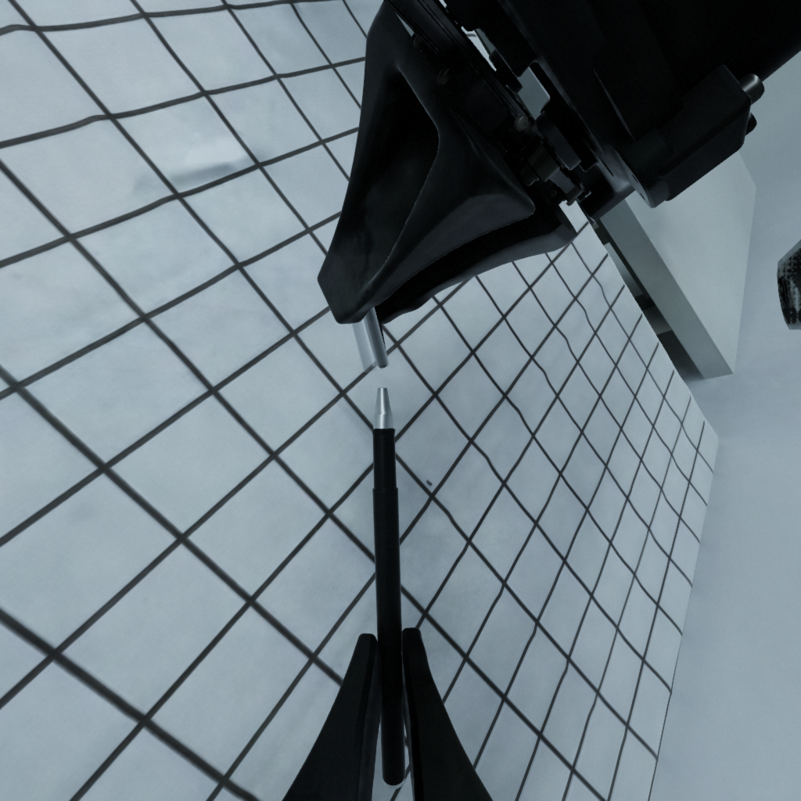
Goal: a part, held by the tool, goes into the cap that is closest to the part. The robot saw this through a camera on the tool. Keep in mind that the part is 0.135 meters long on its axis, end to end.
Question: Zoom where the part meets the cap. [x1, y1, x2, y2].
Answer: [310, 340, 460, 490]
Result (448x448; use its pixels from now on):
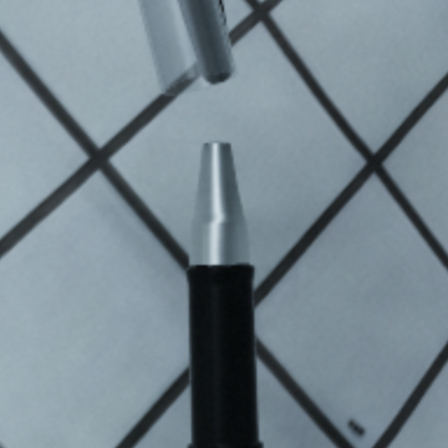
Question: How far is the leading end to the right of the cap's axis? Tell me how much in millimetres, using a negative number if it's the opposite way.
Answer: 0
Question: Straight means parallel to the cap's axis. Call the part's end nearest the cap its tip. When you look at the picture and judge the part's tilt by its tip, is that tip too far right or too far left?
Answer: The tip is too far right.
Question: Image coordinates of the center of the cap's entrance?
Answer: (199, 83)
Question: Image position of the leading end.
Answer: (216, 142)
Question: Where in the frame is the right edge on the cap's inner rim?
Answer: (235, 74)
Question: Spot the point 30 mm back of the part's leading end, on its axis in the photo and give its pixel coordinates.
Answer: (223, 387)
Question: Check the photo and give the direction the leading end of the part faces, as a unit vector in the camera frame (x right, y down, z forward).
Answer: [-0.03, -1.00, 0.09]
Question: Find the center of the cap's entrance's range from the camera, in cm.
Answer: 13.5 cm
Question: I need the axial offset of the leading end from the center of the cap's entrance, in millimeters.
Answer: 7 mm
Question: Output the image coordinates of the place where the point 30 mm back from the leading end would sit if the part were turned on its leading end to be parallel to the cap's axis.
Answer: (277, 378)
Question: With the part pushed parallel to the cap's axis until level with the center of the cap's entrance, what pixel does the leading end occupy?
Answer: (201, 86)
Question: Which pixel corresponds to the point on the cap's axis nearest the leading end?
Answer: (214, 141)
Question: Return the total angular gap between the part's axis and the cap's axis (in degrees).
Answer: 13°
